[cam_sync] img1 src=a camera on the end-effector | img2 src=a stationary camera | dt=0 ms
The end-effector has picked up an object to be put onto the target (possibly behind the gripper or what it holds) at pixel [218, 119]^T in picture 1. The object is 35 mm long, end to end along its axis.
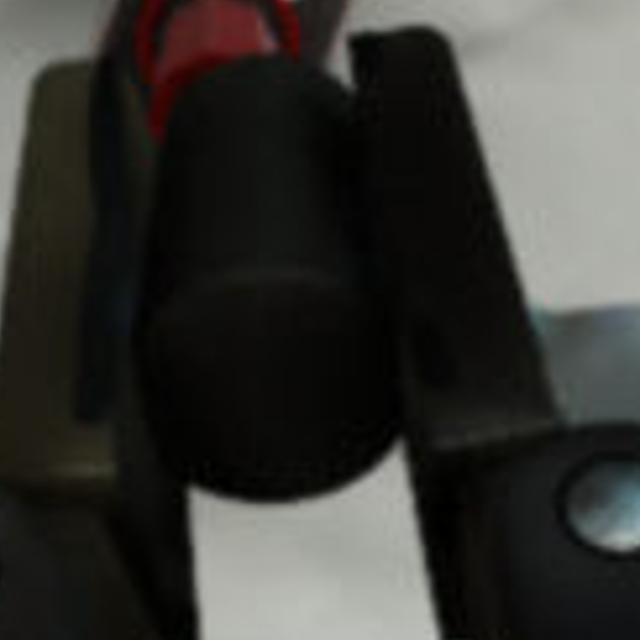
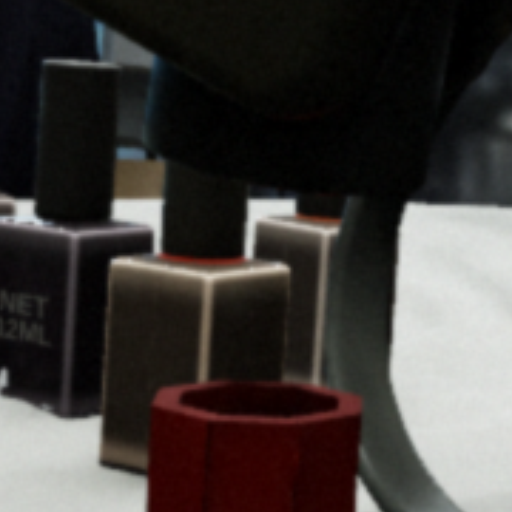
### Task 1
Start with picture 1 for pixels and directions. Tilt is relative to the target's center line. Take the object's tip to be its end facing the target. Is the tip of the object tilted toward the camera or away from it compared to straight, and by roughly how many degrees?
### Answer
Toward the camera, 7°
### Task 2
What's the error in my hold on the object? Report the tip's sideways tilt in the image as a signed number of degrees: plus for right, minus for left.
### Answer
3°
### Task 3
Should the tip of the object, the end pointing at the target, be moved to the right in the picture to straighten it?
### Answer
No
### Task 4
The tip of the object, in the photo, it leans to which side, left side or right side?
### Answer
right
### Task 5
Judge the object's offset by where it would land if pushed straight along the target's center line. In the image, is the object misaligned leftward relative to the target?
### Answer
No
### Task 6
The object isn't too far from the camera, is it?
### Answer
No, it isn't.
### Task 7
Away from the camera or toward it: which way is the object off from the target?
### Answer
toward
